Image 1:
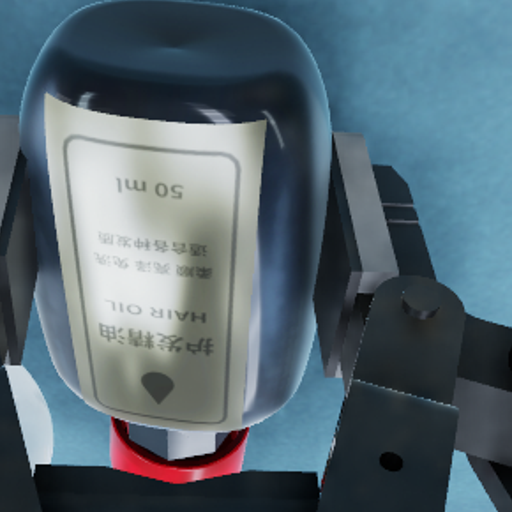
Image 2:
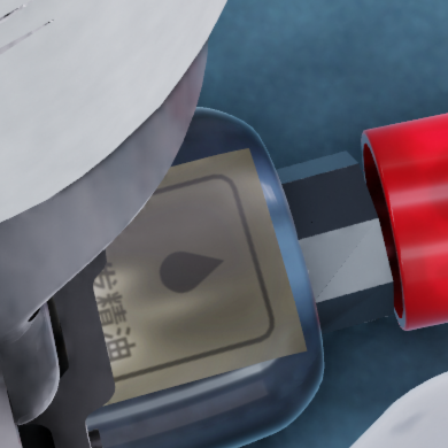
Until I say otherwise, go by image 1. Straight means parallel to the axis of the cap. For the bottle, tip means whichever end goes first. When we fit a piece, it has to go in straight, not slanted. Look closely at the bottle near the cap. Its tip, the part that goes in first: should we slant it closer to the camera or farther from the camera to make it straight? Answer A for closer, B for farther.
A

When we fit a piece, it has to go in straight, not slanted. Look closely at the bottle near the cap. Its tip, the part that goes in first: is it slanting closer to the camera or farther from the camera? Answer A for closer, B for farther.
B

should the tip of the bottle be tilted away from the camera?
no

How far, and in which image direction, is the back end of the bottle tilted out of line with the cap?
4° to the left

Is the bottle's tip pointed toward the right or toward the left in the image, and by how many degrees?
Toward the right, 4°

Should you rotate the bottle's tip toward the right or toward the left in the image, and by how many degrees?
Toward the left, 4°

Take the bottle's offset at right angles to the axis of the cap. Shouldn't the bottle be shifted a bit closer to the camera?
No

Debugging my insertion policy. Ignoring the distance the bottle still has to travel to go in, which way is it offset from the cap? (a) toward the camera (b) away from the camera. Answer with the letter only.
a

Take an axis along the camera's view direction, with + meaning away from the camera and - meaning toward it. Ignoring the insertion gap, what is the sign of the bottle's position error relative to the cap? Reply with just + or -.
-
